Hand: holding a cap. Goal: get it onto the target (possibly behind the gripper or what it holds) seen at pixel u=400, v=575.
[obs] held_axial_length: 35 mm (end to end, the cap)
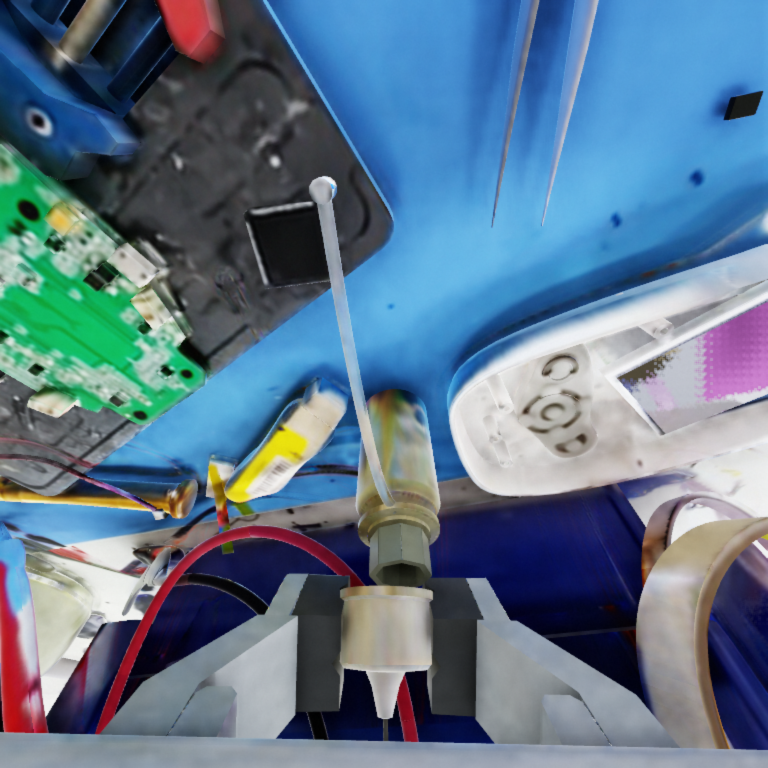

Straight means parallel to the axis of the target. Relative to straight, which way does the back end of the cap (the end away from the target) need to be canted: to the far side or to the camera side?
Camera side
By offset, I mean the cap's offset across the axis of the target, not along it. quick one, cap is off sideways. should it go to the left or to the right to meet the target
to the right
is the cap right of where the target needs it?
no
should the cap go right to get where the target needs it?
yes
